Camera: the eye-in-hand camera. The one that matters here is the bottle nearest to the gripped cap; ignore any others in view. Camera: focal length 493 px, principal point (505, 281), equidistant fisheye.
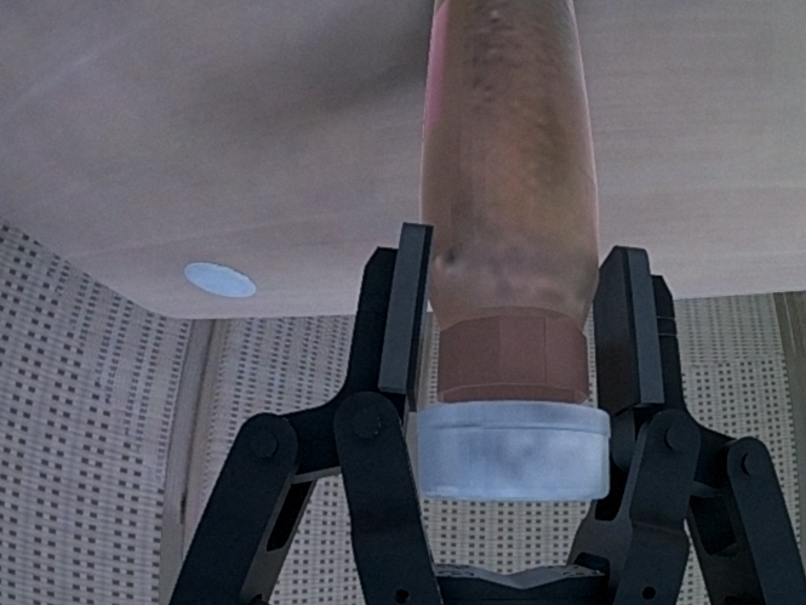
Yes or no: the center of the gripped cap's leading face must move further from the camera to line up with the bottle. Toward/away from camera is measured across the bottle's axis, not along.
yes
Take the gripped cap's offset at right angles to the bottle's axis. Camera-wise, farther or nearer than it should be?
Nearer
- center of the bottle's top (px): (512, 401)
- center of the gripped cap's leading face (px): (513, 419)
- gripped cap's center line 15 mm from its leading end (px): (512, 489)
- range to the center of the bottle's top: 11.3 cm
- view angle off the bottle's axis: 79°
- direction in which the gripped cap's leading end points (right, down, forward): [0.01, -0.90, 0.43]
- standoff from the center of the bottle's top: 5.2 mm
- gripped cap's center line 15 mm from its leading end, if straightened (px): (512, 489)
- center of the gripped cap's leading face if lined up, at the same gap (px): (511, 423)
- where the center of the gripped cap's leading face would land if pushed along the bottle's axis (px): (513, 395)
